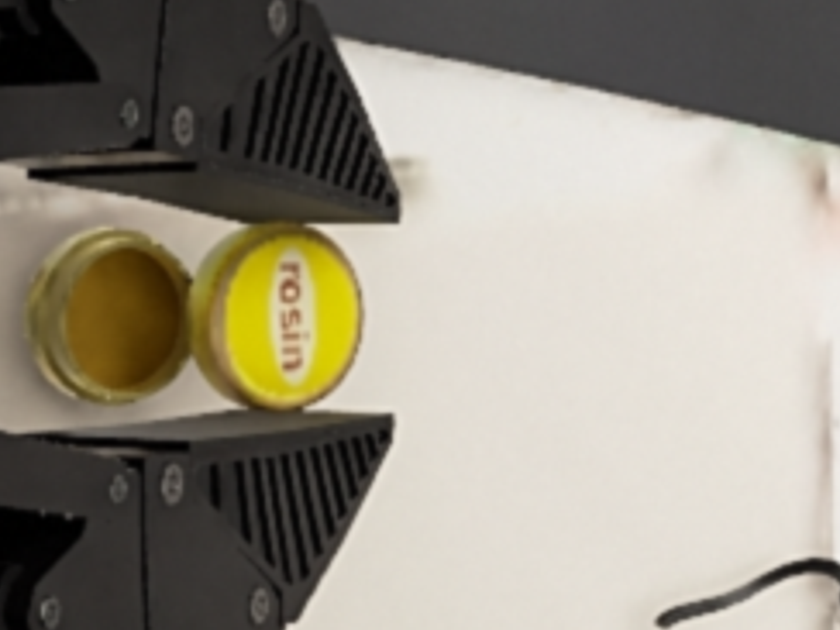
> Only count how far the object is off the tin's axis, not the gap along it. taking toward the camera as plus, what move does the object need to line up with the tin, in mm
+15.2 mm
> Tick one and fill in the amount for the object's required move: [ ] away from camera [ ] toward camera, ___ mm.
Toward camera, 15.2 mm
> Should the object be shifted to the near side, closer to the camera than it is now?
Yes
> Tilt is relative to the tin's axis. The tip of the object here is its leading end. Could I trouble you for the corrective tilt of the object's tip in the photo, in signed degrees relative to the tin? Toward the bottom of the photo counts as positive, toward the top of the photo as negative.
-4°
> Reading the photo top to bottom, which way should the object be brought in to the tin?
Toward the bottom
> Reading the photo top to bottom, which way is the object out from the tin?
Toward the top
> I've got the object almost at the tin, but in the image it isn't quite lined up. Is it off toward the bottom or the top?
top
